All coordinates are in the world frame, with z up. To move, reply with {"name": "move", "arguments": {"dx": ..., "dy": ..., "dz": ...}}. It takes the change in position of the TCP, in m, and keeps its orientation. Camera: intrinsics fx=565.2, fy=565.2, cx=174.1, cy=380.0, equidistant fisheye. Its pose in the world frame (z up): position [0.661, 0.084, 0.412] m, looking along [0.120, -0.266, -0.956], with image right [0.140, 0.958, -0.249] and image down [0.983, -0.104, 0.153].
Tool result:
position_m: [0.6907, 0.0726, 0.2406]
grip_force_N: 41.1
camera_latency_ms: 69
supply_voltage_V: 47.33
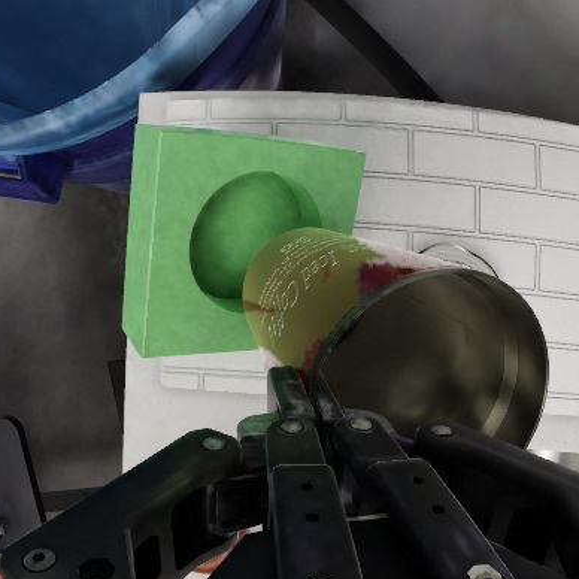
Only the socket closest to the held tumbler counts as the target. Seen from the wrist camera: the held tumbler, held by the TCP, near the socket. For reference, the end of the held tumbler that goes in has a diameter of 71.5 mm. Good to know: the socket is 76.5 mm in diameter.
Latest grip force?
41.1 N
